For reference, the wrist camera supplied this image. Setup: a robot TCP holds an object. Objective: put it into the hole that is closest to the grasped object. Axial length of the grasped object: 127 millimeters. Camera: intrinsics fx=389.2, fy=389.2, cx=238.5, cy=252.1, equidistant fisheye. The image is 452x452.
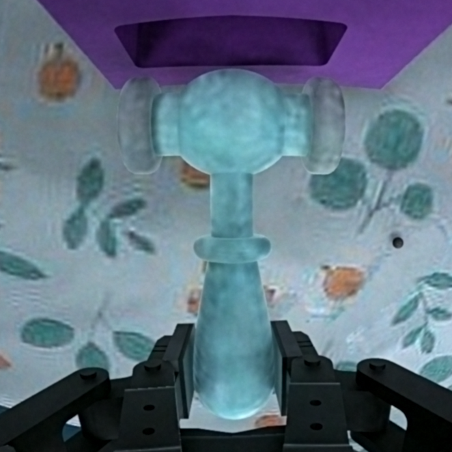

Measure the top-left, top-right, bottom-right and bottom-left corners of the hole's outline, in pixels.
(109, 23), (351, 21), (324, 68), (138, 70)
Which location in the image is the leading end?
(231, 71)
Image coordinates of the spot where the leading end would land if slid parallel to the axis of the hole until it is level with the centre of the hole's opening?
(231, 50)
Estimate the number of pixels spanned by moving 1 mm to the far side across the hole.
1.3
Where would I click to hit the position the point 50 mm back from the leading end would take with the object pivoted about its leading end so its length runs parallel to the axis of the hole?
(232, 214)
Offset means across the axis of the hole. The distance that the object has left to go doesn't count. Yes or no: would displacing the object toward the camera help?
Yes
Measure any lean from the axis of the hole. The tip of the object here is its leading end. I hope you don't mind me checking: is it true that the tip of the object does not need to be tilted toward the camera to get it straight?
Yes
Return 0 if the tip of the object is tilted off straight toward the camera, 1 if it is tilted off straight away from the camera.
0
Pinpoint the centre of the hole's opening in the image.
(230, 43)
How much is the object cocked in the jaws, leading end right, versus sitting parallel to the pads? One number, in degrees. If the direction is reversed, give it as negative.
2
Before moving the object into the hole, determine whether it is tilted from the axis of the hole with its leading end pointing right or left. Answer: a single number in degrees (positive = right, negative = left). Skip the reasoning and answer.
1
